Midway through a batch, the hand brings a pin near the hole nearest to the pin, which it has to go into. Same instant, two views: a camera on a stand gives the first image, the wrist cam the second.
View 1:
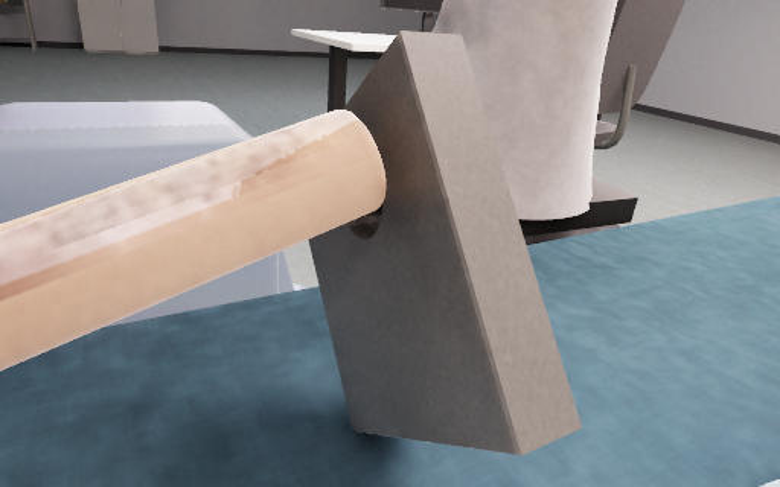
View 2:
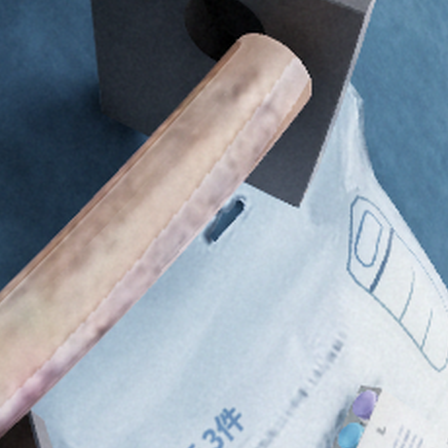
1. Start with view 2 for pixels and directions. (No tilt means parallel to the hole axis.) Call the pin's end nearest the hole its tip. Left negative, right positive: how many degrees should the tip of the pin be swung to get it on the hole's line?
-6°

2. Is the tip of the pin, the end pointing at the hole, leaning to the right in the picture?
Yes

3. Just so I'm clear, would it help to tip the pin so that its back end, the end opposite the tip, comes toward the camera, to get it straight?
Yes

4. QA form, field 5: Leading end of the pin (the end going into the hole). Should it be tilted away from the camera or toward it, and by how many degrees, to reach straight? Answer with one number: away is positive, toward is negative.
15°

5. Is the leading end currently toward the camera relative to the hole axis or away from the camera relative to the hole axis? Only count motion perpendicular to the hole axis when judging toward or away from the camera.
toward

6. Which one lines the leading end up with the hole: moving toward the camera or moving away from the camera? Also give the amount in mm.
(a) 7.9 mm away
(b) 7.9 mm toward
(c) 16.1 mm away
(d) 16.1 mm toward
a

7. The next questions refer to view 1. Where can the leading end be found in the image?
[363, 158]

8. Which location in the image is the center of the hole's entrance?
[359, 191]

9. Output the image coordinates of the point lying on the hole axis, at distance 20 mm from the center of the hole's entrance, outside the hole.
[290, 199]

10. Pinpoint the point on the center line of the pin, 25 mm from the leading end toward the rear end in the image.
[266, 195]

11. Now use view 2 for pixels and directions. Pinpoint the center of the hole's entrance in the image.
[224, 31]

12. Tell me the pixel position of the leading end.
[277, 64]

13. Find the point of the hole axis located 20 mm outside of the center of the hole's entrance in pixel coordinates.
[192, 74]

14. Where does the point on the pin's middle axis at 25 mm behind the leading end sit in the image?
[222, 129]

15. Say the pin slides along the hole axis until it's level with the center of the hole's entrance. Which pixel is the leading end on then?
[285, 50]

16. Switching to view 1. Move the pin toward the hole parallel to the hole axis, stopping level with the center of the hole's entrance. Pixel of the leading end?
[386, 156]

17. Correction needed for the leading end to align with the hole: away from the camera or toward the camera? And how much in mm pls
away, 17.4 mm

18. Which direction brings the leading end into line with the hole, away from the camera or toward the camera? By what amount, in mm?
away, 17.4 mm
